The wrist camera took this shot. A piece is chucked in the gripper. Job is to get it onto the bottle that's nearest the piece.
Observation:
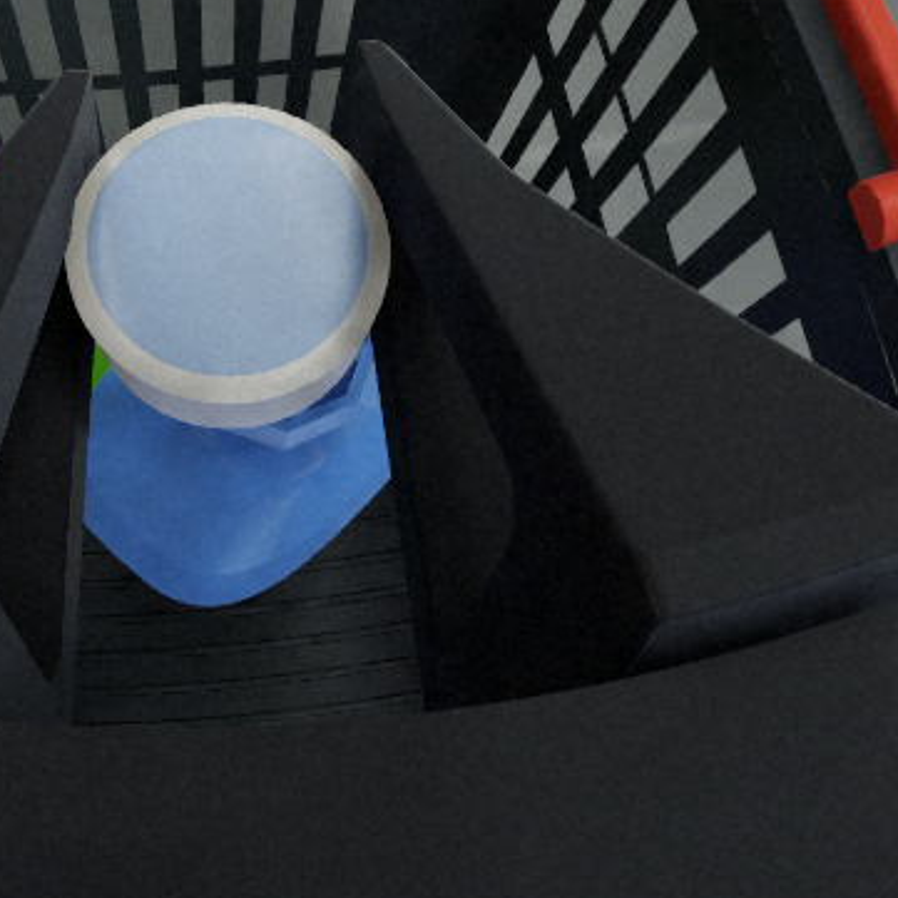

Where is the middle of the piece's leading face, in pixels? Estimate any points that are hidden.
(230,298)

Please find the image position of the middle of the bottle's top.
(283,339)

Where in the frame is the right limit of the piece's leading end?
(368,297)

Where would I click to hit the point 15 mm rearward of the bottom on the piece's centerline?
(228,261)

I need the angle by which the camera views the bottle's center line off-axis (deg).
14 degrees

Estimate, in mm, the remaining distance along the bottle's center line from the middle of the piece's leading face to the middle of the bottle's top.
Unclear when looking along the axis: probably 15 to 30 mm. A look from the side would settle it.

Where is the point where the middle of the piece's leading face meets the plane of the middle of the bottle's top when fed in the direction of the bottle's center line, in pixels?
(233,341)
